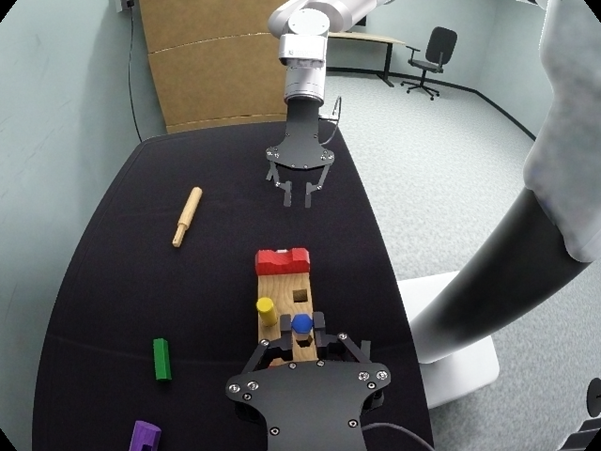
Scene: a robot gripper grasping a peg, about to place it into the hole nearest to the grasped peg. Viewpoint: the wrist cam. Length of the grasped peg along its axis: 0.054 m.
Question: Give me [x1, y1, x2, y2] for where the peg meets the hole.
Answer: [280, 270, 380, 370]
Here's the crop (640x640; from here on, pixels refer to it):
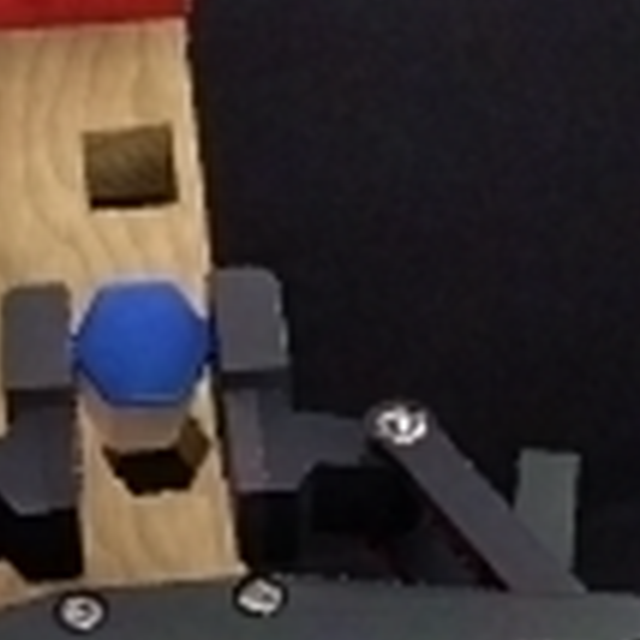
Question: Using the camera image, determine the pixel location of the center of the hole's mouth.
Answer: (156, 447)
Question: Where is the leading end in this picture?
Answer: (138, 401)
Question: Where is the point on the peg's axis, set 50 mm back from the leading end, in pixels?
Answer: (141, 347)
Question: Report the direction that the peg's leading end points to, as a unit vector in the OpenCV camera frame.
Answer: [0.00, 0.53, 0.85]
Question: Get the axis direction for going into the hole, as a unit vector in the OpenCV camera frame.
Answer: [0.00, 0.65, 0.76]
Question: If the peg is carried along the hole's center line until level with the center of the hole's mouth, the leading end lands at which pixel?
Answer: (137, 436)
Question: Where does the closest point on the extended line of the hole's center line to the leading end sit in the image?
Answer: (158, 413)
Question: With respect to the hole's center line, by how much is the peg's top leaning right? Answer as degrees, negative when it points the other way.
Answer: 0.2
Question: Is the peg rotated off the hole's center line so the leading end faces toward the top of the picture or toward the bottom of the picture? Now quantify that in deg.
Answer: up, 8.8 degrees
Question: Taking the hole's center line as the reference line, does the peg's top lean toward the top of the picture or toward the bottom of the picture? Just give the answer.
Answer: down
